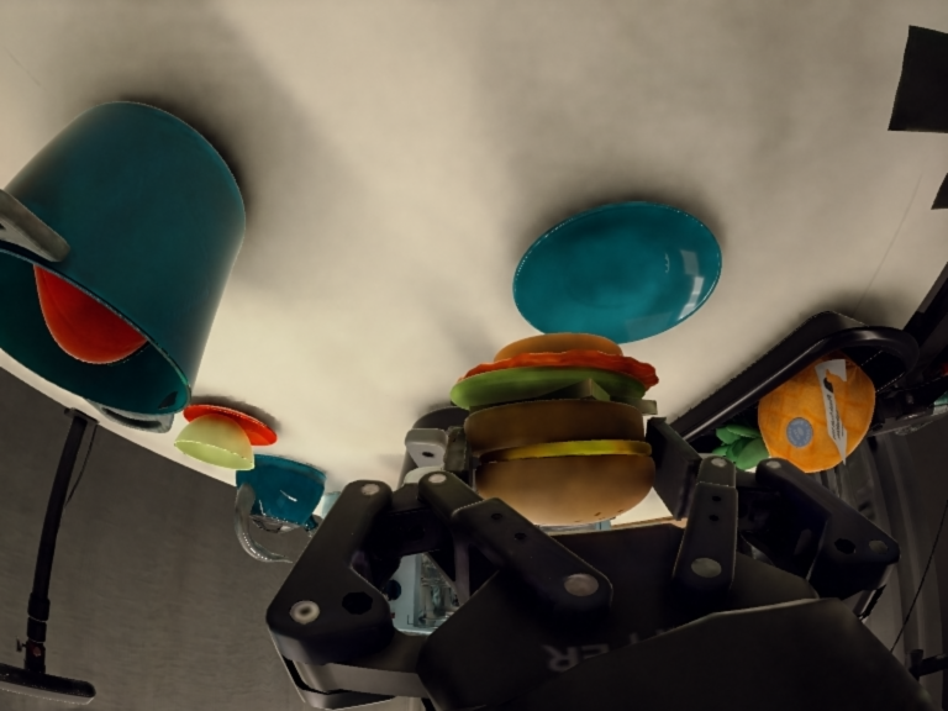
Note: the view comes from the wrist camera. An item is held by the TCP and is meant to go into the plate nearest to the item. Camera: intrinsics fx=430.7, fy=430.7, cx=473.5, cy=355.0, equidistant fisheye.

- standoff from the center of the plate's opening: 3.53 cm
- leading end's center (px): [557, 353]
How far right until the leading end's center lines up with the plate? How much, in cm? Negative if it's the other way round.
3.10
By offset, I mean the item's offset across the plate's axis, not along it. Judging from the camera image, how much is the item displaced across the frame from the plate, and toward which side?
31.0 mm toward the left
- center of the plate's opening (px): [619, 288]
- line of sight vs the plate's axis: 52°
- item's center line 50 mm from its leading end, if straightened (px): [567, 475]
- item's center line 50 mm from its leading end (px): [564, 480]
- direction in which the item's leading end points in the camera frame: [0.00, -0.95, 0.32]
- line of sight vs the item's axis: 71°
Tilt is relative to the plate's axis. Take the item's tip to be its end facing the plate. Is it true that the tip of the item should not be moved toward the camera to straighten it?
Yes
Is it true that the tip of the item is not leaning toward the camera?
No
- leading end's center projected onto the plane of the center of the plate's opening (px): [550, 285]
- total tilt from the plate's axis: 12°
